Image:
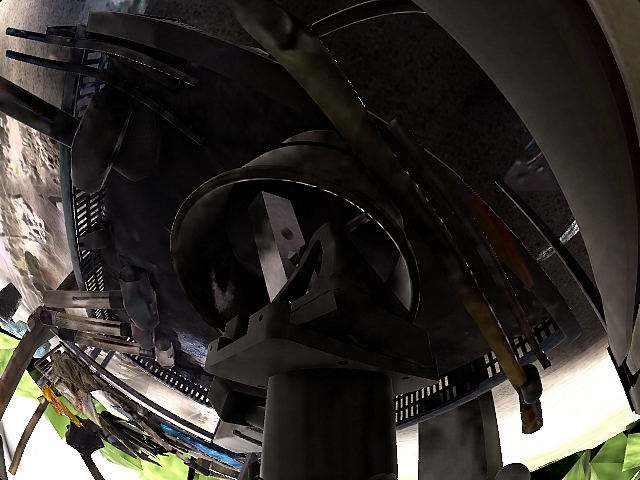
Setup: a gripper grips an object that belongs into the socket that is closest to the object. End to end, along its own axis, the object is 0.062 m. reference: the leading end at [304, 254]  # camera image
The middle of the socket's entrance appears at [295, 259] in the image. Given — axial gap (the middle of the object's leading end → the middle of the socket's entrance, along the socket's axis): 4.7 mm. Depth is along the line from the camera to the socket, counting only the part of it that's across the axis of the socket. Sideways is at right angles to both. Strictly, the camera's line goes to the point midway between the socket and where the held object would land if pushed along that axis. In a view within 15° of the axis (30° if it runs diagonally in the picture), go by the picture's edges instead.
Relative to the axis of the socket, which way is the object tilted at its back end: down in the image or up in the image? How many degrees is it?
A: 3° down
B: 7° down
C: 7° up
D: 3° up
B
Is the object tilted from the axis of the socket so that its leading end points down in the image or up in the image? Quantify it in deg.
up, 7°
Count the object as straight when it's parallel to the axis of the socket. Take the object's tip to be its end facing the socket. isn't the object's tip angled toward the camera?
no
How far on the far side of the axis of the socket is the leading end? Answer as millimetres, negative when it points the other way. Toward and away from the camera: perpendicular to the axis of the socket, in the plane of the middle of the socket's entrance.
6.3
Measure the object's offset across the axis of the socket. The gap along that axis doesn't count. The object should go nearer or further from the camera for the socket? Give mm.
Nearer, 6.3 mm.
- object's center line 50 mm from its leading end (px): [353, 224]
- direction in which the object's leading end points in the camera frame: [-0.63, 0.39, 0.67]
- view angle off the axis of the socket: 53°
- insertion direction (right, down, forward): [-0.65, 0.57, 0.51]
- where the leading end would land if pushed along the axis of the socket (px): [300, 257]
